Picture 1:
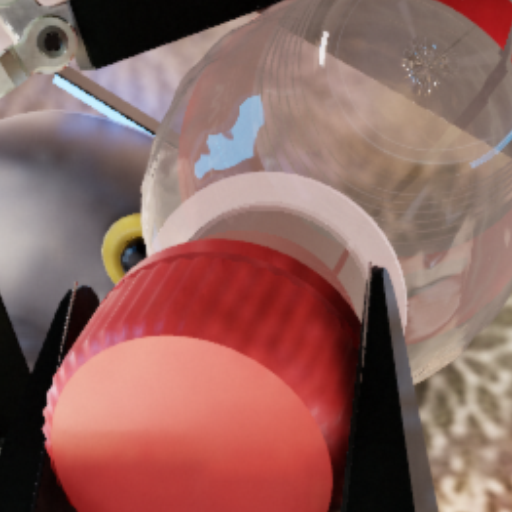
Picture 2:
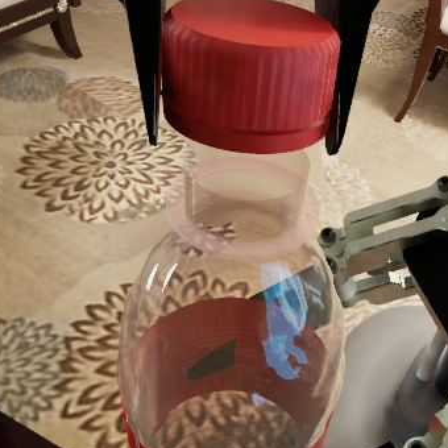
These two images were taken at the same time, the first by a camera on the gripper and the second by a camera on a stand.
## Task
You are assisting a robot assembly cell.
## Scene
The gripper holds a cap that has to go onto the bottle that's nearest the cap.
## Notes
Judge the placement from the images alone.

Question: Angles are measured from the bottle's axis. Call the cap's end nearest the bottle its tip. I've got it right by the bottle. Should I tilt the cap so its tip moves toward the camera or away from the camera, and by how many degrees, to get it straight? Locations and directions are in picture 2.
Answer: Tip away from the camera, 7°
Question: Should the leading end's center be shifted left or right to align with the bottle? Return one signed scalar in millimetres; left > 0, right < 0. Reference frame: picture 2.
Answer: -0.8
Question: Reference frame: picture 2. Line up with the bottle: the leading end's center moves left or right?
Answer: Right
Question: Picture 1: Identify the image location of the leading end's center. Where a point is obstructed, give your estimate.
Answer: [232, 372]
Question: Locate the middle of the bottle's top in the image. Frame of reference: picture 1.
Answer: [269, 307]
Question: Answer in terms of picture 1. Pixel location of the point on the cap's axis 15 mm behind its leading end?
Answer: [194, 450]
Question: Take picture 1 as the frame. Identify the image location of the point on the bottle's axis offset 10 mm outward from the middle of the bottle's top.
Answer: [249, 336]
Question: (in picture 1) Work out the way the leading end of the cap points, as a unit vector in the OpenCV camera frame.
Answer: [0.27, -0.48, 0.84]
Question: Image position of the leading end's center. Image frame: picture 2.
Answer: [247, 115]
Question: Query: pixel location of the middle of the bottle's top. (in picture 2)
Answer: [244, 201]
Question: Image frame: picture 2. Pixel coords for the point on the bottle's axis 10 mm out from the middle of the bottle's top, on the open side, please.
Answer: [247, 162]
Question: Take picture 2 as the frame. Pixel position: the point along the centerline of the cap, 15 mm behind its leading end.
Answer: [253, 33]
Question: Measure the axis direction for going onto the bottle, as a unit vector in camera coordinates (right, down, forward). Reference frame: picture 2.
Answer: [-0.16, 0.70, 0.70]
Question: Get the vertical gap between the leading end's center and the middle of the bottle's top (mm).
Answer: 20.9 mm
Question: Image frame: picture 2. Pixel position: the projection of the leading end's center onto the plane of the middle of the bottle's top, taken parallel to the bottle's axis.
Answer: [241, 201]
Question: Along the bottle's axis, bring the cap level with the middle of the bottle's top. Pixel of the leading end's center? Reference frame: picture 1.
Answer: [276, 307]
